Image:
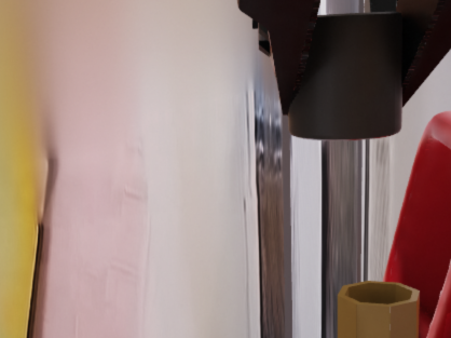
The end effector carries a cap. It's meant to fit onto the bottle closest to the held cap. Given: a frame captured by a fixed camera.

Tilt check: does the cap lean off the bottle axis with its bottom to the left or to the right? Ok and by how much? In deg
0°
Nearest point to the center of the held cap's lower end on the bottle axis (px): (380, 129)
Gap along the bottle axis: 34.7 mm
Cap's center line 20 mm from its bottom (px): (344, 30)
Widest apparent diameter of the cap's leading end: 113 px
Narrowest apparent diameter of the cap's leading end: 14 px
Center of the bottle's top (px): (378, 293)

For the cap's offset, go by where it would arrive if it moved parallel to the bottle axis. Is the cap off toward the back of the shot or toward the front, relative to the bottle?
Toward the front

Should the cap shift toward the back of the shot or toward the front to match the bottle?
Toward the back
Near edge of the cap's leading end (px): (343, 141)
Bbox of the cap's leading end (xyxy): [289, 127, 401, 141]
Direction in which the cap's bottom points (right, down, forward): [0.05, 0.97, 0.24]
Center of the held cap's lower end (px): (344, 133)
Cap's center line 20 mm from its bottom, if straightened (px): (344, 30)
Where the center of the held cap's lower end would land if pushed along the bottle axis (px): (344, 300)
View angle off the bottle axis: 72°
